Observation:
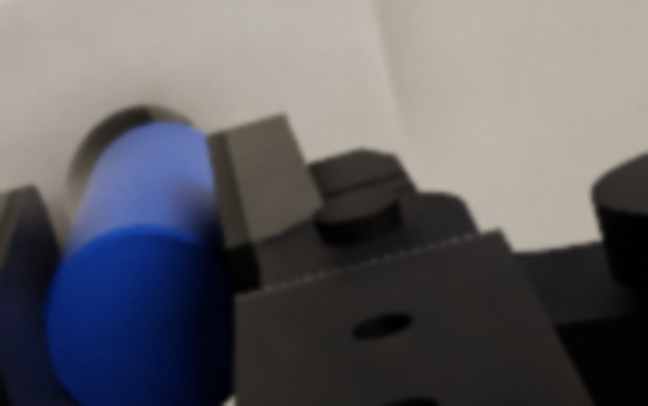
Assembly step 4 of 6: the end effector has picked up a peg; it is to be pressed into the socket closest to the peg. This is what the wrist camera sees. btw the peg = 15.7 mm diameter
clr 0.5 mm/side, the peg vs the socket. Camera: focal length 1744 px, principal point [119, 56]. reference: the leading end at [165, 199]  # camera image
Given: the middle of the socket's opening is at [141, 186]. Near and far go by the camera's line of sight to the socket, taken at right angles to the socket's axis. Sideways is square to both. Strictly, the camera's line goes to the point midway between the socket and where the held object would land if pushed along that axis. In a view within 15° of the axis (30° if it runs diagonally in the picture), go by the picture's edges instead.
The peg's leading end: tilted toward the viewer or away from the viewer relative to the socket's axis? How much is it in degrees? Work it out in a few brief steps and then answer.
Leading end at [165, 199]
30 mm back along its center line: [156, 270]
If it were straight, that would be at [315, 284]
The difference has a component of 125.5 px toward the viewer
At about 10.09 px/mm, that's 125.5 / 10.09 = 12.4 mm
Its tail end leans asin(12.4 / 30) = 24° that way, so its leading end points away from the viewer
Answer: 24° away
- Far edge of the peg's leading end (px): [230, 243]
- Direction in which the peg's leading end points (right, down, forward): [0.05, -0.12, 0.99]
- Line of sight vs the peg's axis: 11°
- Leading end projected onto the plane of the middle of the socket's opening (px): [139, 184]
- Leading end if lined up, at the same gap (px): [167, 201]
